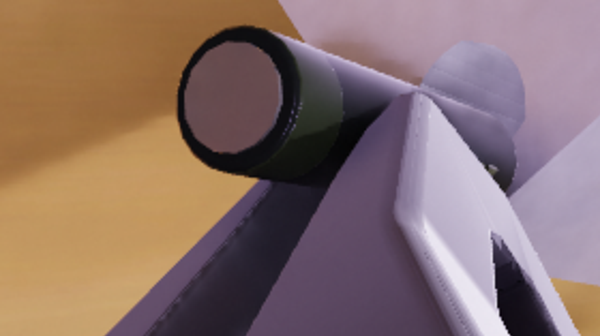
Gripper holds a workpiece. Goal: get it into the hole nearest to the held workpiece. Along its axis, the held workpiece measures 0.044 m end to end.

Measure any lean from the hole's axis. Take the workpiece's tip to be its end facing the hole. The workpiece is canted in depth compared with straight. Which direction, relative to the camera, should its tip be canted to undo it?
Toward the camera
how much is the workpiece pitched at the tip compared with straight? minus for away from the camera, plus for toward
-8°
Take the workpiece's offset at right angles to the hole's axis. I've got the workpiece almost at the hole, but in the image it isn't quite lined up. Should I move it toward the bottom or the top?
top
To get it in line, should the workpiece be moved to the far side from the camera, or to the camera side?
To the far side from the camera, 4.0 mm.
